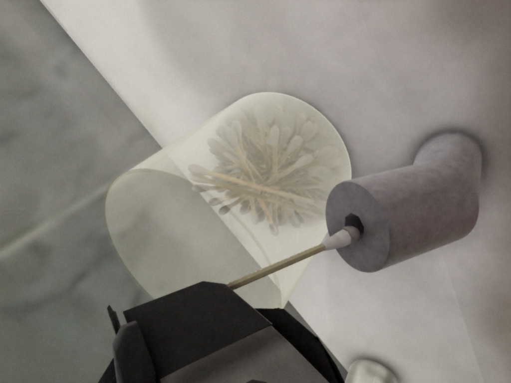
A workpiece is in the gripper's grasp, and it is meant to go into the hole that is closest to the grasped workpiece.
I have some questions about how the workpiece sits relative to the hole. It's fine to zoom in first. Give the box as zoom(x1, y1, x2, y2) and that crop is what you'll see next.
zoom(250, 190, 400, 340)
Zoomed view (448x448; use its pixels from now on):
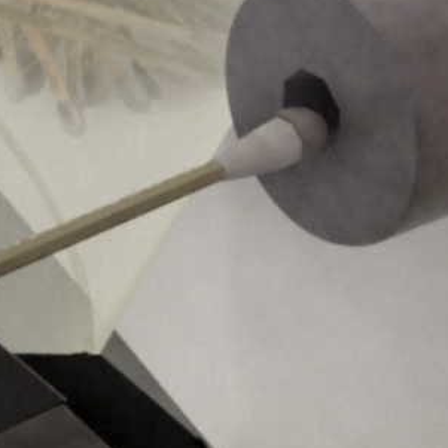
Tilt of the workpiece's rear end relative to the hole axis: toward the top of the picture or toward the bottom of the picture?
Down
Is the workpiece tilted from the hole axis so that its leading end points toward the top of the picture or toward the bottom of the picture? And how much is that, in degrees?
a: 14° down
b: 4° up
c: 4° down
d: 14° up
b
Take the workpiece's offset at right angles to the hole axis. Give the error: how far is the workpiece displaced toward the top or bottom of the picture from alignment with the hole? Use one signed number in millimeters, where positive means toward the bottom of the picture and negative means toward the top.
+1.7 mm
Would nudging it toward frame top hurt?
No
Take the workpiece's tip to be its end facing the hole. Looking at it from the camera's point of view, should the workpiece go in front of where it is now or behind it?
behind
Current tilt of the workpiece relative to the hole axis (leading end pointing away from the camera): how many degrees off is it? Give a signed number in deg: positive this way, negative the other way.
1
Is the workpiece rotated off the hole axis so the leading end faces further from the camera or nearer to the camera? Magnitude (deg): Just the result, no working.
1° further
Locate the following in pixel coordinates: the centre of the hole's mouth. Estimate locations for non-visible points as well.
(310, 110)
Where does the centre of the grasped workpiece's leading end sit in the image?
(320, 125)
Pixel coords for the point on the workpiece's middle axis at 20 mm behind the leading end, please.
(157, 195)
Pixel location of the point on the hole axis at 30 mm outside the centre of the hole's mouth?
(47, 191)
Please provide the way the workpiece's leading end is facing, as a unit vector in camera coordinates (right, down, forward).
[0.85, -0.26, 0.45]
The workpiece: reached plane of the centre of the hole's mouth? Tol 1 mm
Yes
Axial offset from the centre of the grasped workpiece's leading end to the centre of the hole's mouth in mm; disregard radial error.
0.9 mm
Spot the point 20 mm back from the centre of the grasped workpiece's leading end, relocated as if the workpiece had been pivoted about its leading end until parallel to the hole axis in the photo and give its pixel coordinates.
(148, 179)
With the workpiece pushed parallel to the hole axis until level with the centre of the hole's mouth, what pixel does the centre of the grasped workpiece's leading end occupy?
(326, 123)
